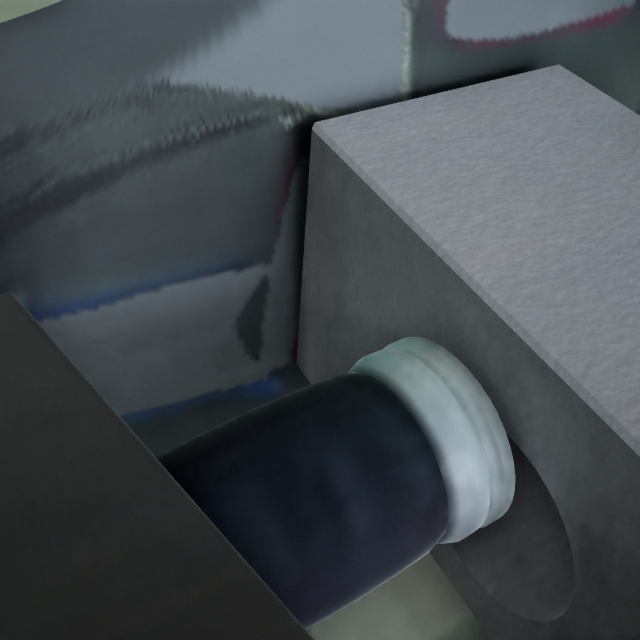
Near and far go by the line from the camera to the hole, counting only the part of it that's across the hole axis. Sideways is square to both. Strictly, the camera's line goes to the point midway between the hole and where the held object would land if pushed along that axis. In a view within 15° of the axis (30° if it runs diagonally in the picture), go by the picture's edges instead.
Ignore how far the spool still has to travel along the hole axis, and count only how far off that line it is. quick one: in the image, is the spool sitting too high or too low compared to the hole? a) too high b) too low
a
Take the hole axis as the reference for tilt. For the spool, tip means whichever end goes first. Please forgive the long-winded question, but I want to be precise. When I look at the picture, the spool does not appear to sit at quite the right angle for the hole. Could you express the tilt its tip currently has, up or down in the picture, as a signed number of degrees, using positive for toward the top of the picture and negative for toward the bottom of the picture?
+3°
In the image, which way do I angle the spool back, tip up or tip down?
Tip down
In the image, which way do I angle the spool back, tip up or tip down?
Tip down
